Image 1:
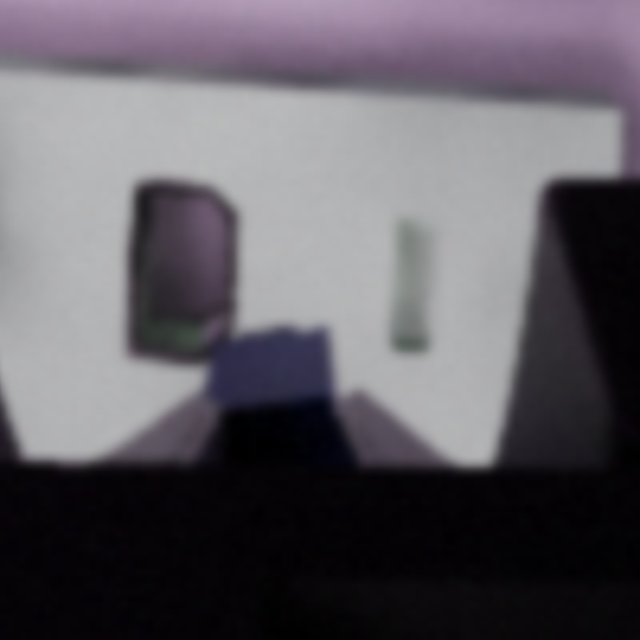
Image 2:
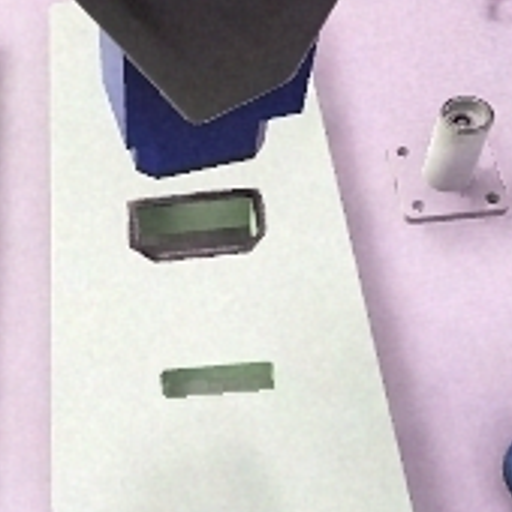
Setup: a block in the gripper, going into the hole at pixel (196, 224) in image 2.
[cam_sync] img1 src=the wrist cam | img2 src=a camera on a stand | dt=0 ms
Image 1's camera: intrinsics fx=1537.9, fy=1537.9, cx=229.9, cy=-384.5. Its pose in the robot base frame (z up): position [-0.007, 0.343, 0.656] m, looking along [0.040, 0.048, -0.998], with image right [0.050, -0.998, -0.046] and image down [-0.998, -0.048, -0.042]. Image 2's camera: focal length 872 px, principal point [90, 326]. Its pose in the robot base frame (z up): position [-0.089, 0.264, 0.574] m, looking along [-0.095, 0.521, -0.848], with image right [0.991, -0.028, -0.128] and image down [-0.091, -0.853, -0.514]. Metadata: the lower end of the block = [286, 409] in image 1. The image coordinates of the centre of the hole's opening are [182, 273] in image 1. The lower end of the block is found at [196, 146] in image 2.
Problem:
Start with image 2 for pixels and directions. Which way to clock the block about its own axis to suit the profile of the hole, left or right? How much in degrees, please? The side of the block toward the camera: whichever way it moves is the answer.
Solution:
Left, 11 deg

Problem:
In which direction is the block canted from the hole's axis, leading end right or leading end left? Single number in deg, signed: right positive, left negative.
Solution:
-4

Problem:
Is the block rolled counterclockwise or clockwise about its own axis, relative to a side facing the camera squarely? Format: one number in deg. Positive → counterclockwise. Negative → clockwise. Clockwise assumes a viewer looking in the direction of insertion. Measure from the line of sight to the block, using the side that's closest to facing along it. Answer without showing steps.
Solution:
20

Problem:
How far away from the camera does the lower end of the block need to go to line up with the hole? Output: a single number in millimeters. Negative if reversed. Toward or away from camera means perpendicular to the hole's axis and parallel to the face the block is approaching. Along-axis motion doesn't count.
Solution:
14
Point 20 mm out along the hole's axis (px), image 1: [169, 340]
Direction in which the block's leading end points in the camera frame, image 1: [0.04, 0.11, 0.99]
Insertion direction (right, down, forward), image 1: [0.05, 0.04, 1.00]
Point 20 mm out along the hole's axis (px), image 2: [193, 142]
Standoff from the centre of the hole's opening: 34 mm
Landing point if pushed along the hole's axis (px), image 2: [201, 292]
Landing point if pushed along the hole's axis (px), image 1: [288, 283]
